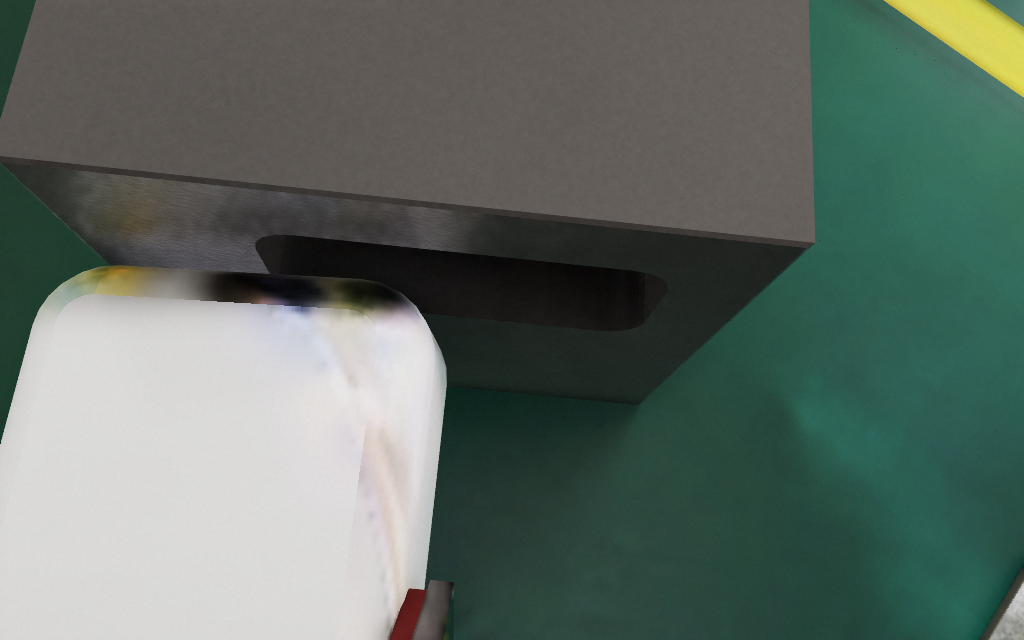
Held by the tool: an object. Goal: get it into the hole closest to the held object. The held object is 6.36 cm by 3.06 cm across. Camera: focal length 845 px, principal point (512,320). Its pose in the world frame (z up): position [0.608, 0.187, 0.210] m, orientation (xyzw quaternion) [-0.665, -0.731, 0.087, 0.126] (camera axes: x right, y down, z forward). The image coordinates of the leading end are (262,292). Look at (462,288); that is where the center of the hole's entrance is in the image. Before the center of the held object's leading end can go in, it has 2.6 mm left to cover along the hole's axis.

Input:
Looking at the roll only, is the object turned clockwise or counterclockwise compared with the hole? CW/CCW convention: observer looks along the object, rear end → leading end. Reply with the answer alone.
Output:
Counterclockwise
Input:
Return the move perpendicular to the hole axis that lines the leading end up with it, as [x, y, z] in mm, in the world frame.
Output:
[0.0, 33.8, 5.1]
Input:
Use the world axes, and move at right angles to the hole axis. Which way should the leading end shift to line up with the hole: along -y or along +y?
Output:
+y
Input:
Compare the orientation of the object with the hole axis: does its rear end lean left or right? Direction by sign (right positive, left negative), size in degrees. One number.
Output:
0
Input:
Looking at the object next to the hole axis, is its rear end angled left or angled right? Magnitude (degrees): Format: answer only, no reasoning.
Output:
0 degrees
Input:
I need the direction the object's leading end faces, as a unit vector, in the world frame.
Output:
[-1.00, 0.00, 0.00]
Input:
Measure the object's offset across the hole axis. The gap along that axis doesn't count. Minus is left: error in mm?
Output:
-32.7 mm
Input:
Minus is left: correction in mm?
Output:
32.7 mm
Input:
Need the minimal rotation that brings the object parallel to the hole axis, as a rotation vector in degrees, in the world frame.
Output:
[0, 0, 0]
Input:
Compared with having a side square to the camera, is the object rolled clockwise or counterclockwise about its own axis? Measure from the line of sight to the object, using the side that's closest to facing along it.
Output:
Counterclockwise
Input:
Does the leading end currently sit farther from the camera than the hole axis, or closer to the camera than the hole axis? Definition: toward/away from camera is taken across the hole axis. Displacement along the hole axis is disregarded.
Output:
Farther
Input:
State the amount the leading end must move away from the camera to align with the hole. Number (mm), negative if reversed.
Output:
-9.9
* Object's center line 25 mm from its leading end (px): (235,438)
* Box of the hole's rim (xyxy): [244, 230, 679, 334]
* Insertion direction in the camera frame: [0.08, -0.95, 0.30]
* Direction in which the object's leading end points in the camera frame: [0.08, -0.95, 0.30]
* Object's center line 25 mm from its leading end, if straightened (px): (236,438)
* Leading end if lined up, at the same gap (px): (461,303)
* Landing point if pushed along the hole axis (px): (265,278)
